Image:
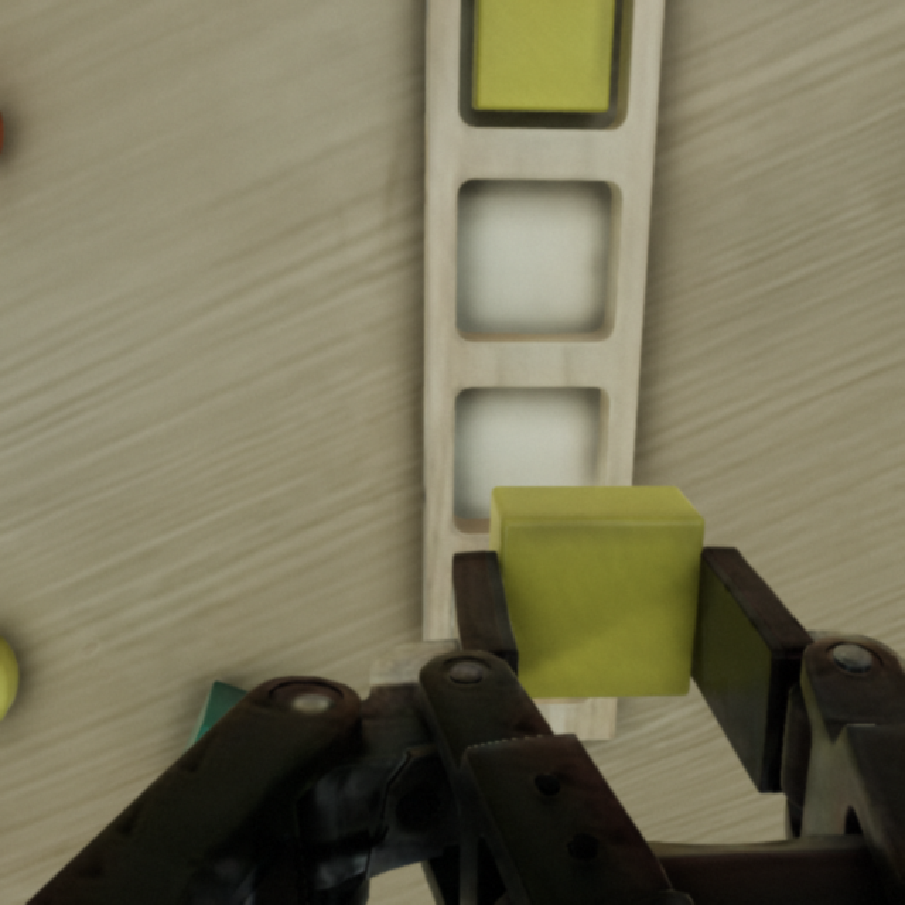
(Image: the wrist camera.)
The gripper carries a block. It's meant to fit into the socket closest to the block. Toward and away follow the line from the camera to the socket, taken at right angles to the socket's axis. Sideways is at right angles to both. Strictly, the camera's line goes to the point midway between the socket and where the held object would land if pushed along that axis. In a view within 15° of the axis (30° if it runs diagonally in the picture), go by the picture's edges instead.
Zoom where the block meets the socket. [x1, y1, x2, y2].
[360, 160, 850, 650]
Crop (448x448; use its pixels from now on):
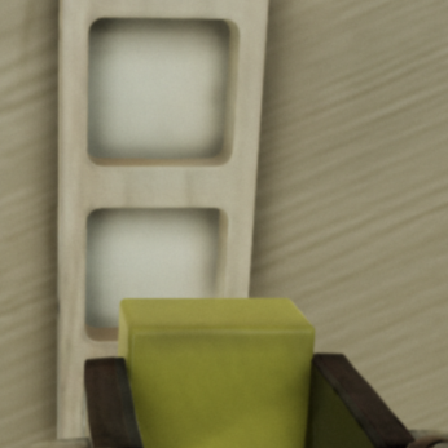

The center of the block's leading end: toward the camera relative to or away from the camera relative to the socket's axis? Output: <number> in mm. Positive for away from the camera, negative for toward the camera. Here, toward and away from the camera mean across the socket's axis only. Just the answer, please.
-10.9

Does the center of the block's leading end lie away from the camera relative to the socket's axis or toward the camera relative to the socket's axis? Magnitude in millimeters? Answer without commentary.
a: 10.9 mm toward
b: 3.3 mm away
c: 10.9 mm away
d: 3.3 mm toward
a

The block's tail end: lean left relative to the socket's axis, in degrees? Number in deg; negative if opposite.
0
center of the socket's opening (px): (155, 276)
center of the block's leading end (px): (200, 374)
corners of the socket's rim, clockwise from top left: (86, 208), (229, 208), (221, 340), (83, 341)
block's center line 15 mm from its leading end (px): (216, 408)
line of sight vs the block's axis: 25 degrees
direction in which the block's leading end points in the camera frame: [-0.07, -0.28, 0.96]
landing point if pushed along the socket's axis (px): (137, 243)
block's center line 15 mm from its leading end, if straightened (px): (217, 409)
